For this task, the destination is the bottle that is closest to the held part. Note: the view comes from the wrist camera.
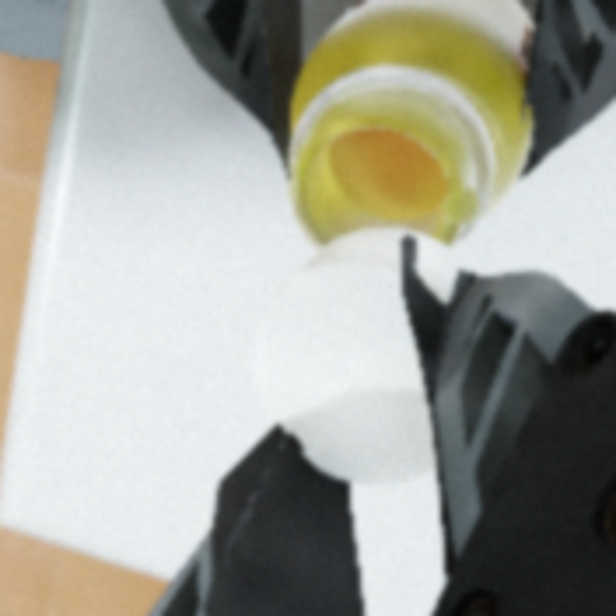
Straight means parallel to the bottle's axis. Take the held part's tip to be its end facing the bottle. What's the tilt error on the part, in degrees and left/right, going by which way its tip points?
7.5° right
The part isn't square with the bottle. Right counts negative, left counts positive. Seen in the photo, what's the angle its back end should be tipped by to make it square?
-7.5°
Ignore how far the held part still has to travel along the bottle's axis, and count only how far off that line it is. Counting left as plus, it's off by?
-8.1 mm
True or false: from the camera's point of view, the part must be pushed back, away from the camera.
False
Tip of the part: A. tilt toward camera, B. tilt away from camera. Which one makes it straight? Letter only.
A
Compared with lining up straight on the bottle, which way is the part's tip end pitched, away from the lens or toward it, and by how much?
Away from the lens, 5.9°
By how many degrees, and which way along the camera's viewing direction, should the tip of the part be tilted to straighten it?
5.9° toward the camera
